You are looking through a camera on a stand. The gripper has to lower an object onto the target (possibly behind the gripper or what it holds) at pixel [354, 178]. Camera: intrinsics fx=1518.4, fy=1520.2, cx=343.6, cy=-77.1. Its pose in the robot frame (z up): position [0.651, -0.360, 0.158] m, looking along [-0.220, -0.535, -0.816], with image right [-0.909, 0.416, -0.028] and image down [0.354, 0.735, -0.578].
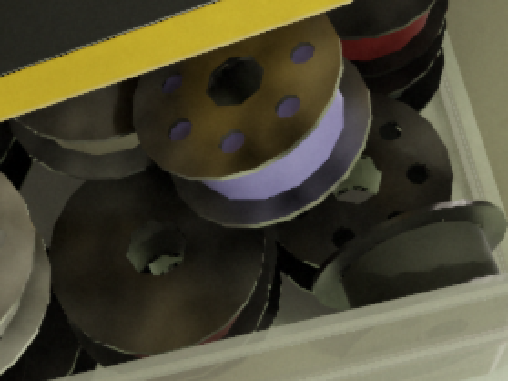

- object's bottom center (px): (269, 132)
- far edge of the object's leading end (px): (268, 48)
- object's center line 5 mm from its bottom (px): (250, 103)
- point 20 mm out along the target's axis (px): (349, 84)
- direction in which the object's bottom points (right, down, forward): [0.33, 0.64, 0.69]
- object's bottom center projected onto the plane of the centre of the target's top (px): (279, 197)

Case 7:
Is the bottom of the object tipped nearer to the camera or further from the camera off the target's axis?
nearer

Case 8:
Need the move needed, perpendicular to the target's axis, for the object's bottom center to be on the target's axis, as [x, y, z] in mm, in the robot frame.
[-8.1, 1.3, 0.0]

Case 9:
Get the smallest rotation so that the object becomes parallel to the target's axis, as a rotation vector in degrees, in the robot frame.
[-14, -13, 0]

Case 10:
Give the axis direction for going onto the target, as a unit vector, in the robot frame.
[0.00, 0.00, -1.00]

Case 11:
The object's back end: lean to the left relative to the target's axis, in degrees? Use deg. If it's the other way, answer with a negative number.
17.0

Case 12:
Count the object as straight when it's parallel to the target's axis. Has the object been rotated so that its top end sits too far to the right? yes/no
no

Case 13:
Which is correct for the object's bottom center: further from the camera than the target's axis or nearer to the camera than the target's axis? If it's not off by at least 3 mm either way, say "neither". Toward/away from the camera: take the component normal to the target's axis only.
neither

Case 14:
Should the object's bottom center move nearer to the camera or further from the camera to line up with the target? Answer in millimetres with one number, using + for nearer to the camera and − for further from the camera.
-1.4

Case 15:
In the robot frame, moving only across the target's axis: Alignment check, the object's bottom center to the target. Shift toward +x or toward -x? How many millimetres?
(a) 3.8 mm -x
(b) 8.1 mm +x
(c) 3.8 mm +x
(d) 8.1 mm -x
d
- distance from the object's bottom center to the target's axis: 8.2 mm
